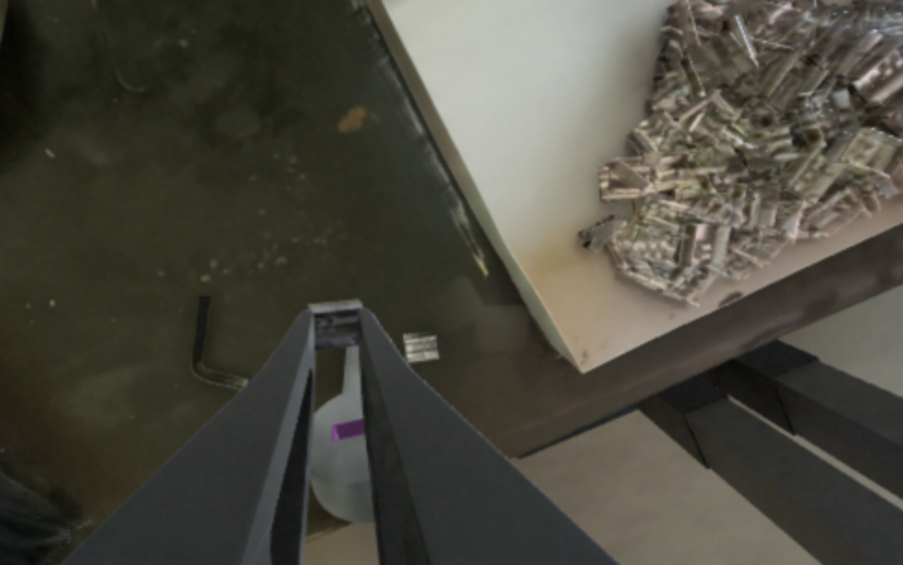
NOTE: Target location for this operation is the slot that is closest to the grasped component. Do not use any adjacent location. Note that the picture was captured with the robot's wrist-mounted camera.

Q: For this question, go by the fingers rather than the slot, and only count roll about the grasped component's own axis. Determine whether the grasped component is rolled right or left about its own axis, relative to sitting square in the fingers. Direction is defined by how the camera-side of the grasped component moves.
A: right
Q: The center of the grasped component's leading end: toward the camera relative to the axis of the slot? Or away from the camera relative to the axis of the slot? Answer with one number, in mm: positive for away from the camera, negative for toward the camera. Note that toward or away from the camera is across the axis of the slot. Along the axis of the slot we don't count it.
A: -0.4
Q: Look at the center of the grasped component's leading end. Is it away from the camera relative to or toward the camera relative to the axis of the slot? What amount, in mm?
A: 0.4 mm toward
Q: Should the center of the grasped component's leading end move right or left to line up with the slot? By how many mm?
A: 0.2 mm right
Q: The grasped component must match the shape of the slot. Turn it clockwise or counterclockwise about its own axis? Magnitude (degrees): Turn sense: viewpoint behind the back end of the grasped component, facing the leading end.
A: 12° clockwise
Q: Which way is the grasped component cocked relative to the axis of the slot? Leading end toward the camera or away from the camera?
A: away
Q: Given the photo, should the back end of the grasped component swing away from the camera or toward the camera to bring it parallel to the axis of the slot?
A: away
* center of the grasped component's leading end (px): [336, 346]
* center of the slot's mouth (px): [361, 426]
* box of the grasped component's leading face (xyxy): [310, 339, 363, 352]
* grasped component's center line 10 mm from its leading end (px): [335, 314]
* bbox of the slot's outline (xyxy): [334, 413, 390, 440]
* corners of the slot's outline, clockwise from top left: [334, 425], [388, 413], [390, 427], [334, 440]
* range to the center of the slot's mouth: 13.2 cm
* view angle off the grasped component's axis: 60°
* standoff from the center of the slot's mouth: 28.1 mm
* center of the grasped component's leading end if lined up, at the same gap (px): [336, 345]
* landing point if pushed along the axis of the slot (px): [361, 427]
